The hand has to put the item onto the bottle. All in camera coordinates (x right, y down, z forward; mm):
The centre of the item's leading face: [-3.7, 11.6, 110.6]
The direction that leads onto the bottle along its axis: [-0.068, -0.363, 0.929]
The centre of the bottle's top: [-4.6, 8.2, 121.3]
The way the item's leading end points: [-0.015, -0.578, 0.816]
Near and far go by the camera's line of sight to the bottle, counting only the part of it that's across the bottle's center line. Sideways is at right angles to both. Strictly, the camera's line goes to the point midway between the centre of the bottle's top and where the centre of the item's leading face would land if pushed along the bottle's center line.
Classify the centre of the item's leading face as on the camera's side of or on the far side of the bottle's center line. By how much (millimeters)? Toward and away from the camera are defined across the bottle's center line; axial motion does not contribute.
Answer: 0.7 mm to the camera's side
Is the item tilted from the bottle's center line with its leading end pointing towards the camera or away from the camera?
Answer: towards
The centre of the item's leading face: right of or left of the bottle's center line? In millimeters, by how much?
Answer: 0.2 mm right
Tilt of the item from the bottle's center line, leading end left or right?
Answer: right
